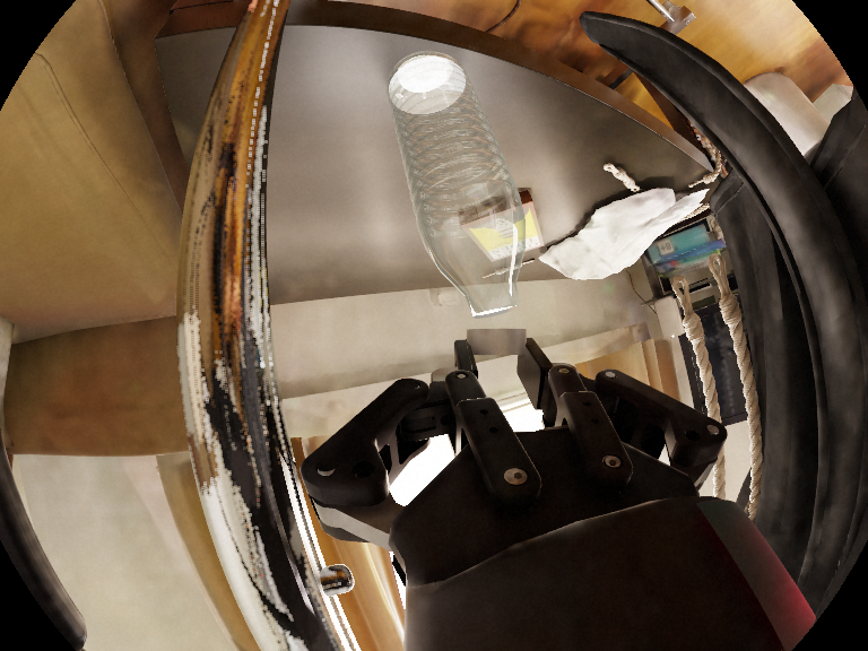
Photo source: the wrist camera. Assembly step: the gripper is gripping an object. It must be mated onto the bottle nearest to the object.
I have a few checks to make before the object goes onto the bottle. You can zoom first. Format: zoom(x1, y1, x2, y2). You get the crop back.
zoom(420, 250, 540, 370)
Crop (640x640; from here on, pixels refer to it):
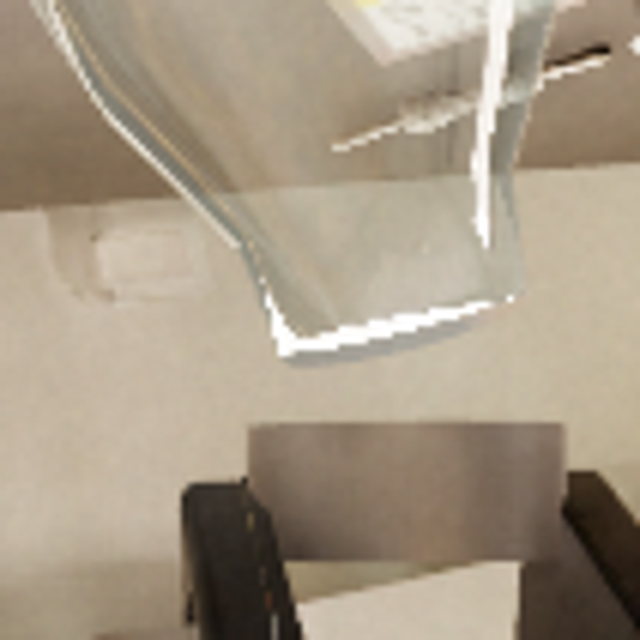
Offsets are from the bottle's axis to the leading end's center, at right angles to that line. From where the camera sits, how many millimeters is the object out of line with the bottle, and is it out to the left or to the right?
2 mm, to the left
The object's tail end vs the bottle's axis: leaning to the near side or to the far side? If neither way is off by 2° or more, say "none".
Far side
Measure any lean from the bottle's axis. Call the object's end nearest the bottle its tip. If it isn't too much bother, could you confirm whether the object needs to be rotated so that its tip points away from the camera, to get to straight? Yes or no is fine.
Yes
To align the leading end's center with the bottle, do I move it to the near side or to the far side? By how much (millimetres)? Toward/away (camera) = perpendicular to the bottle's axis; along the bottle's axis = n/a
Hard to tell from this view: probably between 5 mm to the far side and 19 mm to the far side. A closer look or another angle would help.
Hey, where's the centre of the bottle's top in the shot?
[406, 329]
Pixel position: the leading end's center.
[405, 425]
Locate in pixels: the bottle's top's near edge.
[400, 304]
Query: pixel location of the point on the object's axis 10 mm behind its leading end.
[406, 534]
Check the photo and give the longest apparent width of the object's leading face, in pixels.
319
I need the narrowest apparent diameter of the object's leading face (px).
11
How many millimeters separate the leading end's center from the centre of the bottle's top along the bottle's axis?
10 mm
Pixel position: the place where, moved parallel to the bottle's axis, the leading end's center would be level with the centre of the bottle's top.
[379, 322]
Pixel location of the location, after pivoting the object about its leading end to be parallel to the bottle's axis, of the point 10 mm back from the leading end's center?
[431, 531]
